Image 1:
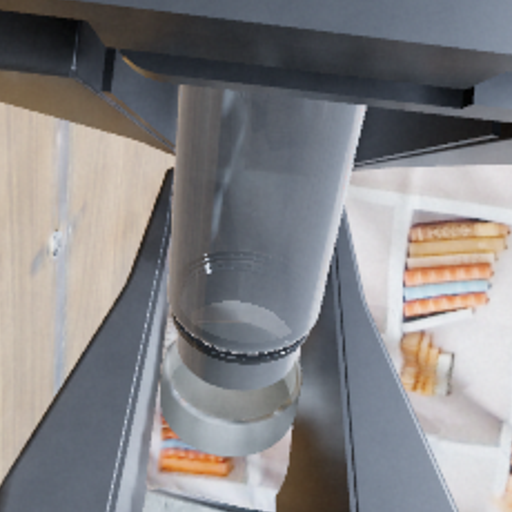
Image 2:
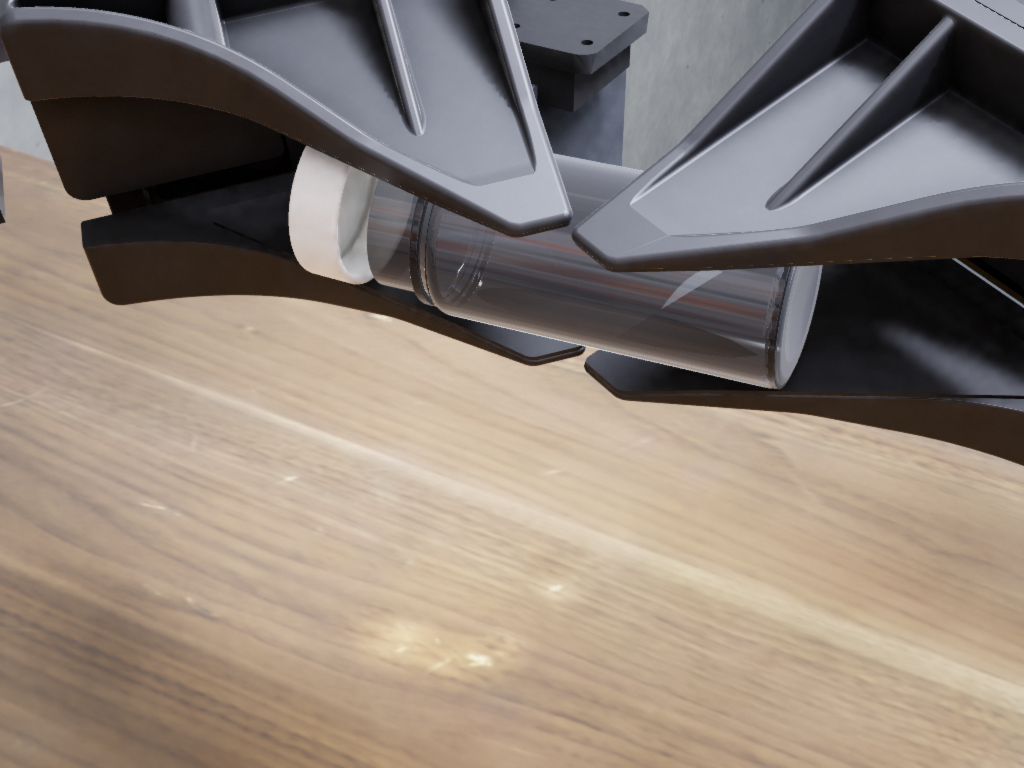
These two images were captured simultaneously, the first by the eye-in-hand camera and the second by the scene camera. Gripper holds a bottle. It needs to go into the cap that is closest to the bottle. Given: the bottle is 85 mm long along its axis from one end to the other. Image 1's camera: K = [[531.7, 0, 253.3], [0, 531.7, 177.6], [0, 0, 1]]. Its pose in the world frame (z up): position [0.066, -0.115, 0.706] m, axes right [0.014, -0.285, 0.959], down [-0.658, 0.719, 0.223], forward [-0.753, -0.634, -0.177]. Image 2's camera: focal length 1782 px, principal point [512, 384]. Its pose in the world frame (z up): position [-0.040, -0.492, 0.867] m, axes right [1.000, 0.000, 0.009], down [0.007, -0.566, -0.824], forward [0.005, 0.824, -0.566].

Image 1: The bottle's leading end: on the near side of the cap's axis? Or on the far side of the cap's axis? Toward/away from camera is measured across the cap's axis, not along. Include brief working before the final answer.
Image 1: leading end at [237, 341], cap at [232, 365]
Image 2: leading end at [399, 213], cap at [377, 202]
Let g be the gap along the axis, d the offset away from image 1's camera, and s the offset to the right in image 1
s ≈ 0.2 mm
In image 1 it looks 5.8 mm out along the axis: 0.72 g + 0.69 d = 5.8
In image 2 it looks 5.0 mm out along the axis: 0.9 g - 0.32 d - 0.29 s = 5.0
Solving: g = 6.3 mm, d = 1.9 mm
=> Far side
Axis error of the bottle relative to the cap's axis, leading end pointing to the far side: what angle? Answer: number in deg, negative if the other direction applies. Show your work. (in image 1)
If it were straight, the bottle would be seen about 49° from end-on
It's seen about 46° from end-on
Its rear end leans 49 - 46 = 3° to the near side, so its leading end points to the far side
=> +3
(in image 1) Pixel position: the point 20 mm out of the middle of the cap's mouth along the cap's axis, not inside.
[242, 301]
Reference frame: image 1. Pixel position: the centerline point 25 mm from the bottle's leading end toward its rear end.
[248, 260]
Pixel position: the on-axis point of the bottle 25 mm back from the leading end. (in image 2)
[511, 237]
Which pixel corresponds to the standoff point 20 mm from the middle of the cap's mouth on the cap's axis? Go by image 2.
[463, 223]
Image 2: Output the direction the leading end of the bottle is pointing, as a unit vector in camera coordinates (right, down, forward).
[-0.93, -0.22, 0.31]
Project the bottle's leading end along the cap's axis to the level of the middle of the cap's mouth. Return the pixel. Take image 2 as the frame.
[372, 206]
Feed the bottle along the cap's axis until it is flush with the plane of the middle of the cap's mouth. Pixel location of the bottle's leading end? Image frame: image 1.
[234, 360]
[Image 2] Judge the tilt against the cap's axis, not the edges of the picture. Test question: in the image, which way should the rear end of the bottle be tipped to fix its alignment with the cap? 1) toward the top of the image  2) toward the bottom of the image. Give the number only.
2
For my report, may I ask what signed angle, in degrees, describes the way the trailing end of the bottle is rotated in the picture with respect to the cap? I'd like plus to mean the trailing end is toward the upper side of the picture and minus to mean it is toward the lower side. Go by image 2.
+2°
